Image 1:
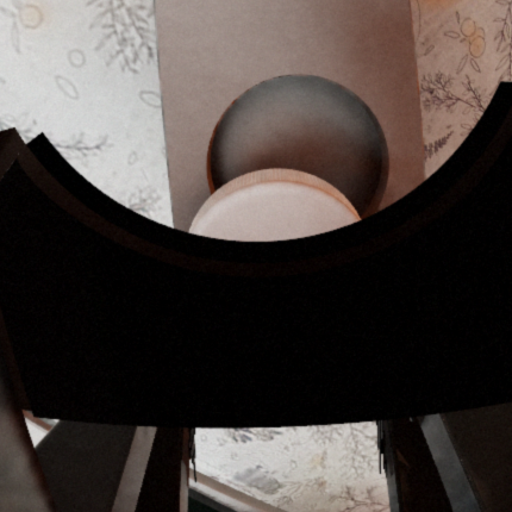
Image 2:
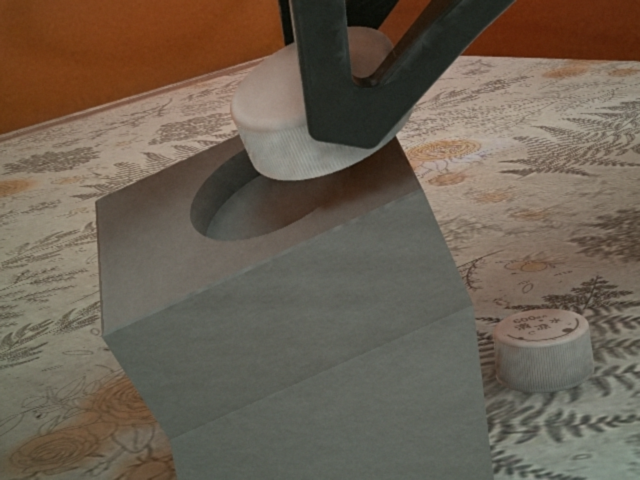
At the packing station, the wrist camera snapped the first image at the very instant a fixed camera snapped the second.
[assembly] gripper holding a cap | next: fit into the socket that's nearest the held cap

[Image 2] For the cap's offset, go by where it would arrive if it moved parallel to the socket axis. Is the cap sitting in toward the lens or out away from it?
in

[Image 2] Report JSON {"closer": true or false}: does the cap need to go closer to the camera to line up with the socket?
{"closer": false}

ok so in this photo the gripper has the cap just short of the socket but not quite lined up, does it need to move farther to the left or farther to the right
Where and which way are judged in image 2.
farther to the left

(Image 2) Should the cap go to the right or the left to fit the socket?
It should go to the left.
